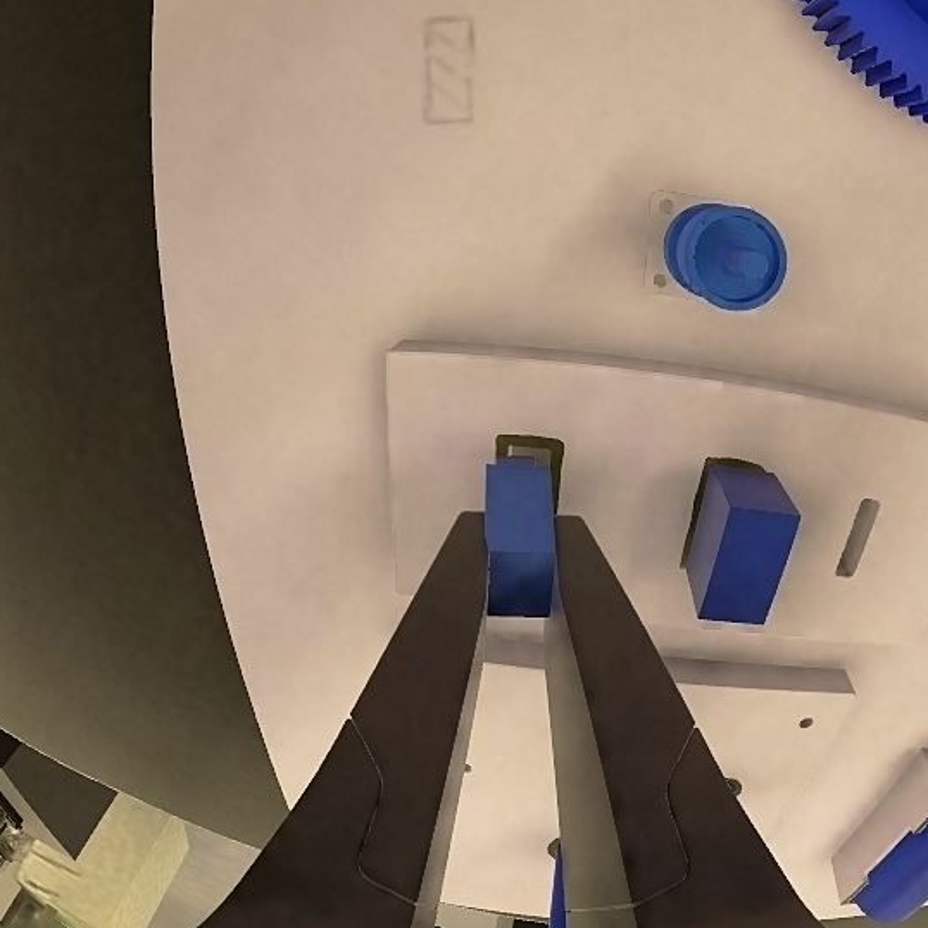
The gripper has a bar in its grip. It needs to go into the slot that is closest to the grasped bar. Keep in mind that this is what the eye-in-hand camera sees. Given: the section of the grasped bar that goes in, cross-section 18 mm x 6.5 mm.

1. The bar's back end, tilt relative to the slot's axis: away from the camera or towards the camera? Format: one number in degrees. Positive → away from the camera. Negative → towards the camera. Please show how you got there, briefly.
If it were straight, the bar would be seen about 29° from end-on
It's seen about 22° from end-on
Its back end leans 29 - 22 = 7° towards the camera, so its leading end points away from the camera
Final answer: -7
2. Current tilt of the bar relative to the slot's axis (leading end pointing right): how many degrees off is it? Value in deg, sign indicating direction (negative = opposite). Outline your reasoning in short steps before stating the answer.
Leading end at [513, 506]
20 mm back along its center line: [518, 561]
If it were straight, that would be at [499, 573]
The difference has a component of 16.1 px right
At about 7.22 px/mm, that's 16.1 / 7.22 = 2.2 mm
Its back end leans asin(2.2 / 20) = 6° that way, so its leading end points left
Final answer: -6
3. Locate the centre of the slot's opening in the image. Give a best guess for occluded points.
[526, 498]
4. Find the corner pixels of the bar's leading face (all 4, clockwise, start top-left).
[495, 455], [534, 455], [530, 554], [494, 554]
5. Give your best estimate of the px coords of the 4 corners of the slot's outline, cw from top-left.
[507, 444], [552, 449], [542, 547], [501, 542]
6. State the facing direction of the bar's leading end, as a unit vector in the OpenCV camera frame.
[0.05, -0.42, 0.90]
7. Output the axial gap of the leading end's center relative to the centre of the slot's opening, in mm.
4.3
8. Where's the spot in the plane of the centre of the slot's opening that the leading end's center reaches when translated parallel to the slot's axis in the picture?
[516, 494]
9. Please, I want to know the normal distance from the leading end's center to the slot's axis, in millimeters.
1.8
